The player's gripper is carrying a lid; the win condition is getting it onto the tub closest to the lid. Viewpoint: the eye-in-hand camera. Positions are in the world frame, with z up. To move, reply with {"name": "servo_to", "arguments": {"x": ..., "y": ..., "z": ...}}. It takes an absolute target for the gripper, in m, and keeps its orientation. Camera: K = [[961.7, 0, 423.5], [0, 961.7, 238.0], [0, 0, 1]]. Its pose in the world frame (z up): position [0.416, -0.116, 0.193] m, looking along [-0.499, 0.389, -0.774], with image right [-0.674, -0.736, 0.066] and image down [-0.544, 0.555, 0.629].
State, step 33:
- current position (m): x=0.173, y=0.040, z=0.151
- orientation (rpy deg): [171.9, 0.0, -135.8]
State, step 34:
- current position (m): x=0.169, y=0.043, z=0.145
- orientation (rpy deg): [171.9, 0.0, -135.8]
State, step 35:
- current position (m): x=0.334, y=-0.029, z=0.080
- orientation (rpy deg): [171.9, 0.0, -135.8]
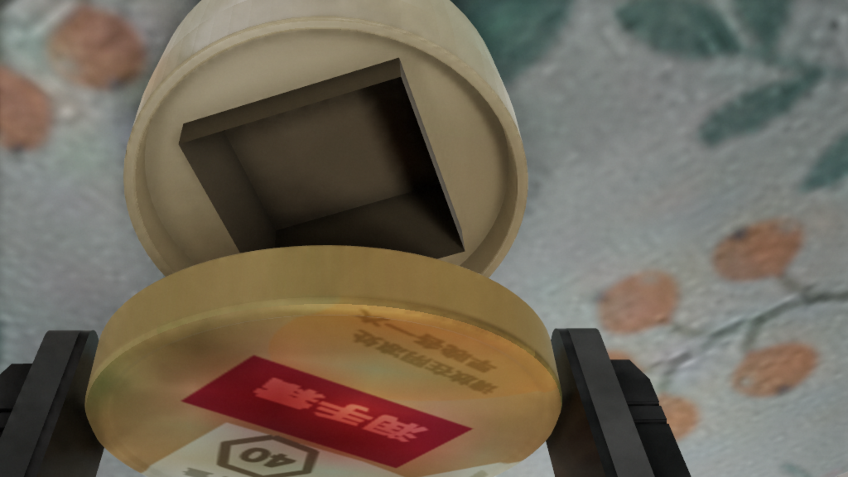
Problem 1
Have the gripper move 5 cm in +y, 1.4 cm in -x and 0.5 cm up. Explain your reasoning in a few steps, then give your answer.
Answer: Now at x=0.334, y=-0.029, z=0.080
Move by x=-0.014, y=0.050, z=0.005
x: 0.334 - 0.014 = 0.320
y: -0.029 + 0.050 = 0.021
z: 0.080 + 0.005 = 0.085
Final answer: {"name": "servo_to", "arguments": {"x": 0.320, "y": 0.021, "z": 0.085}}
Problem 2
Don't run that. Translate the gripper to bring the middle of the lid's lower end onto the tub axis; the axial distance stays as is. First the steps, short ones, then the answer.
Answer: Now at x=0.334, y=-0.029, z=0.080
Move by x=0.014, y=-0.014, z=0.000
x: 0.334 + 0.014 = 0.348
y: -0.029 - 0.014 = -0.043
z: 0.080 + 0.000 = 0.080
Final answer: {"name": "servo_to", "arguments": {"x": 0.348, "y": -0.043, "z": 0.080}}
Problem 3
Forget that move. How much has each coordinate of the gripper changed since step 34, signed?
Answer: x=0.165, y=-0.072, z=-0.065
